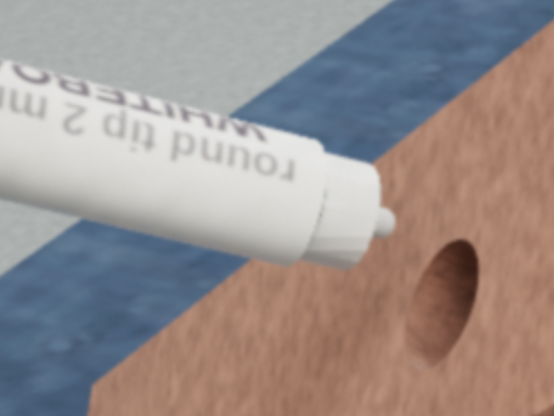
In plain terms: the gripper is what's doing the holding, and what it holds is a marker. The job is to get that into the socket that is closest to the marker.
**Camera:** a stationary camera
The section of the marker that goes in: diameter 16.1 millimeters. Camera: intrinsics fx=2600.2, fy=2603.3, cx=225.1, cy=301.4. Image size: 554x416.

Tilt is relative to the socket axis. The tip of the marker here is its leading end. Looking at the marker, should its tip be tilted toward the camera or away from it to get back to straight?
away
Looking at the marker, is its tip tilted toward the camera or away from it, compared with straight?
toward
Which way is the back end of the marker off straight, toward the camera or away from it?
Away from the camera, by 2°.
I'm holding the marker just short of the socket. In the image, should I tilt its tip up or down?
Down
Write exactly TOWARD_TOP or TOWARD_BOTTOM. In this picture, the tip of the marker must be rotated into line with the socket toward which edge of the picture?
TOWARD_BOTTOM
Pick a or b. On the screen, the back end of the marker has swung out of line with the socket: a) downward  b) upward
a
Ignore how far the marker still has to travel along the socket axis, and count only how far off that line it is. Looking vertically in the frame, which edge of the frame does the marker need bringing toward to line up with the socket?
The bottom edge
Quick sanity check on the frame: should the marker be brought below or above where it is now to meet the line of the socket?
Below
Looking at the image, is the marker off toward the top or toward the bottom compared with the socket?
It's off toward the top of the image.
